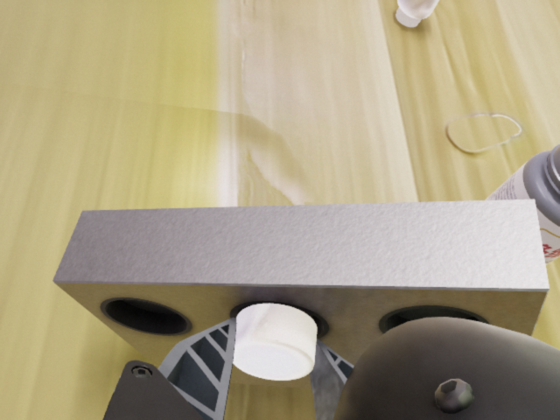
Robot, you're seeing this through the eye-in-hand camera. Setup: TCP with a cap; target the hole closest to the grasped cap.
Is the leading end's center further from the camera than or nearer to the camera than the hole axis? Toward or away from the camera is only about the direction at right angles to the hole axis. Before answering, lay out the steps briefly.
Leading end at [276, 324], hole at [279, 322]
Gap along the axis ≈ 1.9 mm
Pushed straight in, it lands at [277, 318]
Its miss has a component of 3.7 px nearer to the camera
Scale that way ≈ 1.12 px/mm
Offset = 3.7 / 1.12 = 3.3 mm
Final answer: nearer

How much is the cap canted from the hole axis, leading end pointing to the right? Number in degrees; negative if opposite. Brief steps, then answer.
Leading end at [276, 324]
10 mm back along its center line: [272, 351]
If it were straight, that would be at [272, 352]
The difference has a component of 0.2 px to the right
At about 3.06 px/mm, that's 0.2 / 3.06 = 0.1 mm
Its tail end leans asin(0.1 / 10) = 1° that way, so its leading end points to the left
Final answer: -1

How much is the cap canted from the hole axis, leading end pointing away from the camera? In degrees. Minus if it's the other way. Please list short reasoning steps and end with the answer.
If it were straight, the cap would be seen about 68° from end-on
It's seen about 61° from end-on
Its tail end leans 68 - 61 = 7° nearer to the camera, so its leading end points further from the camera
Final answer: 7

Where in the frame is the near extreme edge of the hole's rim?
[281, 304]

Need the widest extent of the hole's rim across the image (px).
89 px

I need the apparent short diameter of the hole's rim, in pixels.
34 px

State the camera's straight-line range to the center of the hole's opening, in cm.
18.6 cm

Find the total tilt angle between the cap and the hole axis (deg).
8 deg
